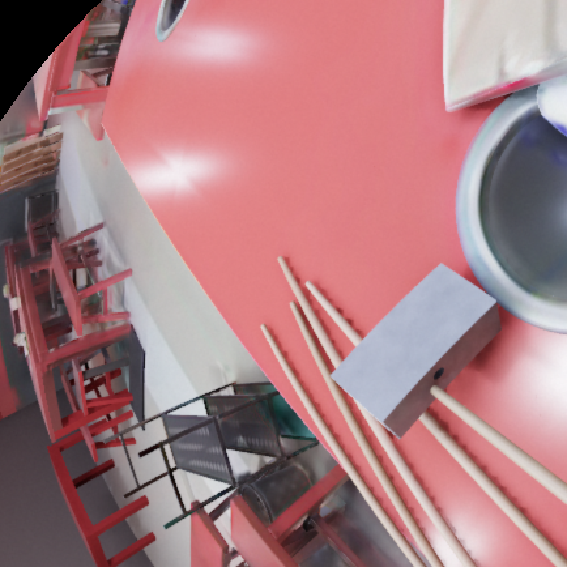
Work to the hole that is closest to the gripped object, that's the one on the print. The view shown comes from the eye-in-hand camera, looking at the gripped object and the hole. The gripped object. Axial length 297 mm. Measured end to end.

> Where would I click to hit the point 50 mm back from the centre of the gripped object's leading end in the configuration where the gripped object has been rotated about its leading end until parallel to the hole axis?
(519, 458)
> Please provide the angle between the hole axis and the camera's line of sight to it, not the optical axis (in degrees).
65 degrees
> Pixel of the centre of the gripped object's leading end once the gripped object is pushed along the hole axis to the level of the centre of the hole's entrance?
(429, 385)
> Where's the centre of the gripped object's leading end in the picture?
(432, 388)
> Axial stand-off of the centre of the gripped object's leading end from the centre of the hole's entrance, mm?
2.2 mm
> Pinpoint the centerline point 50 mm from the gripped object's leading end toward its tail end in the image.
(518, 455)
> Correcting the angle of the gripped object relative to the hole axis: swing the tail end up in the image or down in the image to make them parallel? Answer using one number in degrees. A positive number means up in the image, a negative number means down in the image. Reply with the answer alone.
-1
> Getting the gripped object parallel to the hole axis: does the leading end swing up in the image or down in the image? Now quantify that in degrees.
up, 1 degree
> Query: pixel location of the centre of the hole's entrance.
(438, 373)
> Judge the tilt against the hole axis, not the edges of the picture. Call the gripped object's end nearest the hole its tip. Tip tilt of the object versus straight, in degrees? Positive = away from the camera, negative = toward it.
+5°
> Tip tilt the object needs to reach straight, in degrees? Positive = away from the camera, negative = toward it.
-5°
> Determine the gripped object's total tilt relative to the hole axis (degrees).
5 degrees
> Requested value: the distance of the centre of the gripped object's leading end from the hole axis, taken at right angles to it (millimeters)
6.7 mm
